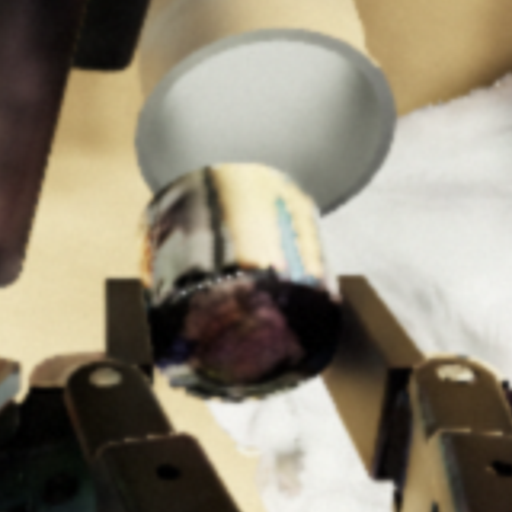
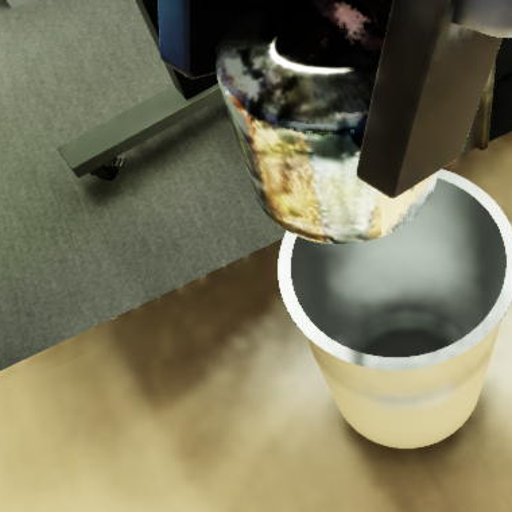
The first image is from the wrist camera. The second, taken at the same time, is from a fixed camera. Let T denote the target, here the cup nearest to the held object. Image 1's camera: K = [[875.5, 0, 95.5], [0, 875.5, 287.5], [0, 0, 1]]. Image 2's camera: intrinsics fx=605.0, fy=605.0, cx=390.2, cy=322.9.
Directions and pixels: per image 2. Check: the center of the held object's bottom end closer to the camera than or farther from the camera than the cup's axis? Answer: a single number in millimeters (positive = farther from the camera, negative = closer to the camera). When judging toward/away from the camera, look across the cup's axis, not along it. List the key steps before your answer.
Image 2: leading end at (344, 169), cup at (397, 258)
Image 1: leading end at (226, 234), cup at (263, 140)
Let g be the gap along the axis, d the offset away from image 2's camera, and s the offset to the right in image 2
s ≈ -8.9 mm
In image 2 it looks 18.9 mm out along the axis: 0.53 g + 0.85 d + 0.05 s = 18.9
In image 1 it looks 17.3 mm out along the axis: 0.63 g - 0.67 d - 0.38 s = 17.3
Solving: g = 27.8 mm, d = 5.4 mm
=> 5.4

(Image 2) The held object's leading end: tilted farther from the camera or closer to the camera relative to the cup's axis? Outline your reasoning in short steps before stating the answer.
Leading end at (344, 169)
30 mm back along its center line: (330, 38)
If it were straight, that would be at (321, 43)
The difference has a component of 4.6 px farther from the camera
At about 4.36 px/mm, that's 4.6 / 4.36 = 1.1 mm
Its rear end leans asin(1.1 / 30) = 2° that way, so its leading end points closer to the camera
=> Closer

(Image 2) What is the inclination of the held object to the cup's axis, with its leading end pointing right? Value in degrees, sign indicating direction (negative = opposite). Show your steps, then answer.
Leading end at (344, 169)
30 mm back along its center line: (330, 38)
If it were straight, that would be at (321, 43)
The difference has a component of 9.1 px right
At about 6.31 px/mm, that's 9.1 / 6.31 = 1.4 mm
Its rear end leans asin(1.4 / 30) = 3° that way, so its leading end points left
=> -3

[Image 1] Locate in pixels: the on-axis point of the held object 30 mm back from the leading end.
(242, 344)

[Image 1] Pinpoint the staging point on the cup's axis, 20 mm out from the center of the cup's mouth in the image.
(273, 201)

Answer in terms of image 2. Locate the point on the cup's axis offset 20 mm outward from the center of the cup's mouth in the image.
(393, 208)

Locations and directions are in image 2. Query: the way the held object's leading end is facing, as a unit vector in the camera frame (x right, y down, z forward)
[0.01, 0.47, 0.88]

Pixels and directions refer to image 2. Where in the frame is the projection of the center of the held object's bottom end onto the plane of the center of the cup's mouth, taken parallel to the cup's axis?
(358, 244)

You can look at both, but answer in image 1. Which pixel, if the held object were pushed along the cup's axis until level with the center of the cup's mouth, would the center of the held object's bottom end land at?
(216, 148)

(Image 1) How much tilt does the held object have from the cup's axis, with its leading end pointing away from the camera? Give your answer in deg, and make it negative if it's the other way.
3

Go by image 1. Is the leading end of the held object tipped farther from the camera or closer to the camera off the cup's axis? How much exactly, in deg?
Farther, 3 degrees

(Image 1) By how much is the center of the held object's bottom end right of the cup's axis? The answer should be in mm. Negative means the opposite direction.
-10.5

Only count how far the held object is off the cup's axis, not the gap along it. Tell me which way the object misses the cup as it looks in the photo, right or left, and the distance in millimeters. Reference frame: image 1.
Left, 10.5 millimeters
